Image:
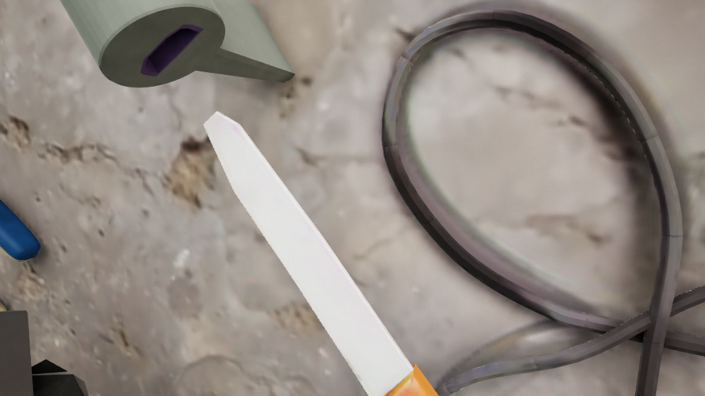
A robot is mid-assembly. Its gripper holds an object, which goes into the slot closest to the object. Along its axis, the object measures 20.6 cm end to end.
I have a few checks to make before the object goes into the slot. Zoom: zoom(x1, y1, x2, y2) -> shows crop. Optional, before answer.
zoom(50, 0, 370, 320)
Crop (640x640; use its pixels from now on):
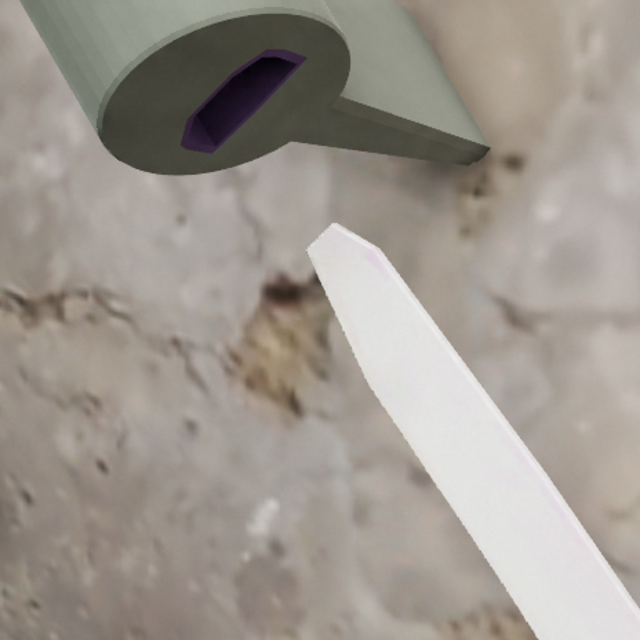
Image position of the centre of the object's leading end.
[321, 235]
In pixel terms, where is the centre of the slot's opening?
[235, 102]
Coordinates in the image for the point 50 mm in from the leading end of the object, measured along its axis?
[503, 500]
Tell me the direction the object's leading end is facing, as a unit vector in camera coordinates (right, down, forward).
[-0.56, -0.83, -0.01]
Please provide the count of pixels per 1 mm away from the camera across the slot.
4.0
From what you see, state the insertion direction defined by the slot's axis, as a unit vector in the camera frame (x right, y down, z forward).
[-0.51, -0.86, 0.03]
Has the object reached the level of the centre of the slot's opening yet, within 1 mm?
No
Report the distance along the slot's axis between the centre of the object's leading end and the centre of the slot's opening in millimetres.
18.1 mm
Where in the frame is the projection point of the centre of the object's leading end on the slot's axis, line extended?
[299, 211]
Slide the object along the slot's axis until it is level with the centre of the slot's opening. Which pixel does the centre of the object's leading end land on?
[262, 136]
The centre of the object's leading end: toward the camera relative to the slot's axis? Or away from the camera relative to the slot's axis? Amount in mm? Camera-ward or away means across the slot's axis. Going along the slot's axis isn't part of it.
Away, 11.8 mm
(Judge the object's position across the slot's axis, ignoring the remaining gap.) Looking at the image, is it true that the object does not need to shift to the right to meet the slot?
Yes
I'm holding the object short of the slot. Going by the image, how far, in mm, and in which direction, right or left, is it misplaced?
0.9 mm, right
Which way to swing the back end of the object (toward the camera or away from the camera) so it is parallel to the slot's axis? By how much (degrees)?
Toward, 1°
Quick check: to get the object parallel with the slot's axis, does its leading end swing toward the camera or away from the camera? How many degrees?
Away, 1°
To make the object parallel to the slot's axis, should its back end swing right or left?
Left
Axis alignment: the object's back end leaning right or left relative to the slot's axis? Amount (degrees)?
Right, 4°
